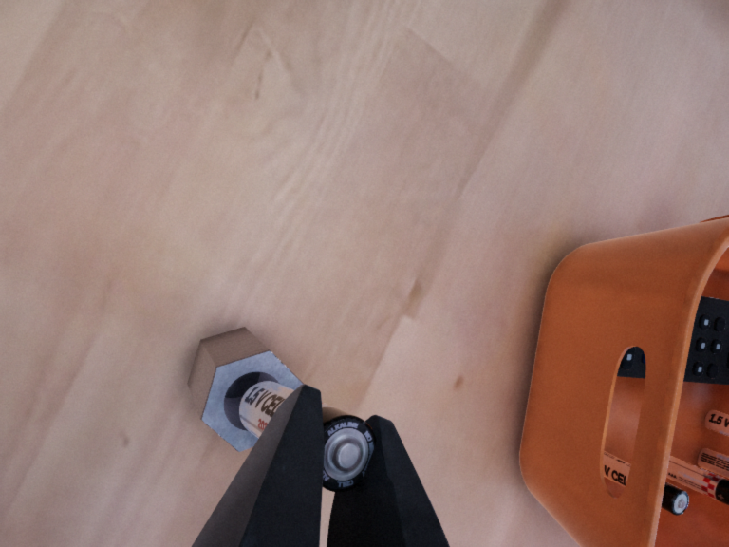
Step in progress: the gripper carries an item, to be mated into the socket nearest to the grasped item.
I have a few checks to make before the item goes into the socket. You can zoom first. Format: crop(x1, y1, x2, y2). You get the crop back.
crop(180, 337, 390, 547)
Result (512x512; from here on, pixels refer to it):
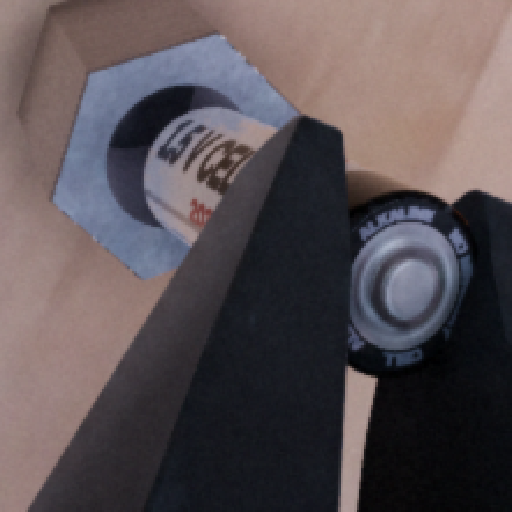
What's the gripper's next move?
Tilt the item's tail end 5 degrees left and 8 degrees down in the image, pivoting on its leading end. Move the item 1.0 mm down in the image. Then guide it straight in.
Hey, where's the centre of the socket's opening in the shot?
(180, 157)
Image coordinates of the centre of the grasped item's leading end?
(206, 171)
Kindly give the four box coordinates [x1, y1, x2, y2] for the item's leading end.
[141, 106, 267, 238]
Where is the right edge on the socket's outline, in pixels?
(252, 147)
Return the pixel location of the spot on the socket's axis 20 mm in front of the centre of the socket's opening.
(223, 218)
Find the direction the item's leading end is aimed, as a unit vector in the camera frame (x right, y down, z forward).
[-0.47, 0.04, 0.88]
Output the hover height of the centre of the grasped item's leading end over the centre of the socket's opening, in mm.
8.6 mm
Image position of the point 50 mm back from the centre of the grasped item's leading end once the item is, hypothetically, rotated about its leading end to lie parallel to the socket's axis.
(361, 386)
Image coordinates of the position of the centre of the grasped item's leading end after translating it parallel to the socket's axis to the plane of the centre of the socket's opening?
(188, 147)
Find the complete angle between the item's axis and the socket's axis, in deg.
9 degrees
